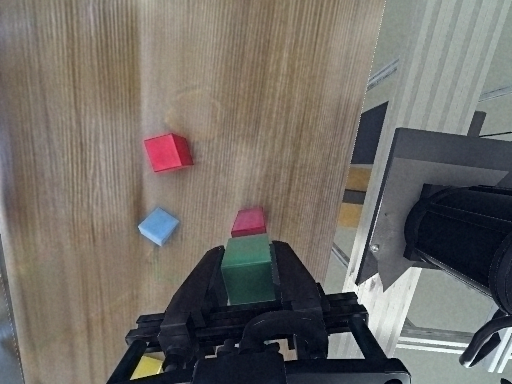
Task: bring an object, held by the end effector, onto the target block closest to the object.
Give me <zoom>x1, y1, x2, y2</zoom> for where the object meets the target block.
<zoom>220, 210, 320, 310</zoom>
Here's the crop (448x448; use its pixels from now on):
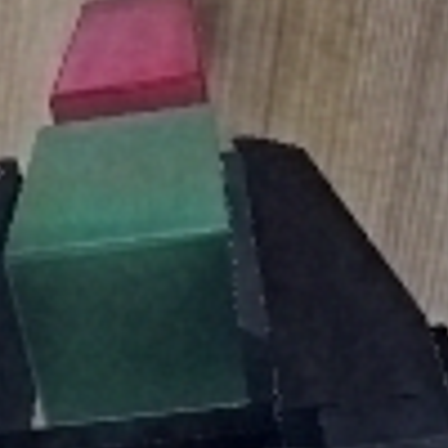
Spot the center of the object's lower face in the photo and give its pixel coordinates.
(138, 187)
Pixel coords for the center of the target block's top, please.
(138, 160)
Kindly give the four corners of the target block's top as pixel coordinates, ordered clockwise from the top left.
(46, 97), (205, 74), (227, 220), (73, 241)
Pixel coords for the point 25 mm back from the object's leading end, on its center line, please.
(134, 305)
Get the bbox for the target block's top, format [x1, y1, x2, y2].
[46, 74, 227, 241]
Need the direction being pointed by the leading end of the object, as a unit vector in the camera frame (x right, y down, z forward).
[-0.01, -0.29, 0.96]
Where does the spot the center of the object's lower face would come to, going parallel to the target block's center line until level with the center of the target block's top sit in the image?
(140, 155)
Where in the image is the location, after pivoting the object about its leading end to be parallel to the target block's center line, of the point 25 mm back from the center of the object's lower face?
(132, 287)
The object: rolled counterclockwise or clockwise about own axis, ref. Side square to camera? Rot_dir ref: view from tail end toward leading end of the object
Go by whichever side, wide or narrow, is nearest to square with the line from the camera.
Counterclockwise
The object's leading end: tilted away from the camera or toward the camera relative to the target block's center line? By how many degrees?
Toward, 6 degrees
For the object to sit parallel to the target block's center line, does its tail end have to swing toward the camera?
Yes
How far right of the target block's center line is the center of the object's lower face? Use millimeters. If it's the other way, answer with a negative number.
0
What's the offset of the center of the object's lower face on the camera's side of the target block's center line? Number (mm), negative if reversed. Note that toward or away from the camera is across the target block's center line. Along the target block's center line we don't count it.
1
